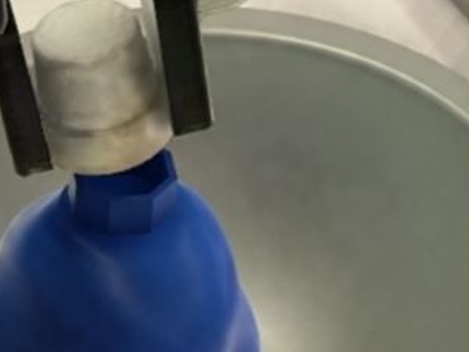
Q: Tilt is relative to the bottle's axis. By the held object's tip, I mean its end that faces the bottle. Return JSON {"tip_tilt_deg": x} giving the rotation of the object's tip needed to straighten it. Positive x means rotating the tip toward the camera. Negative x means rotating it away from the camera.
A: {"tip_tilt_deg": 2}
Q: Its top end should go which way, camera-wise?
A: Away from the camera.
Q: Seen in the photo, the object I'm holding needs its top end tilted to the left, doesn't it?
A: No
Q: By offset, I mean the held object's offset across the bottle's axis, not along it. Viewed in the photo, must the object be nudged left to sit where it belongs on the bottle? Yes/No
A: No
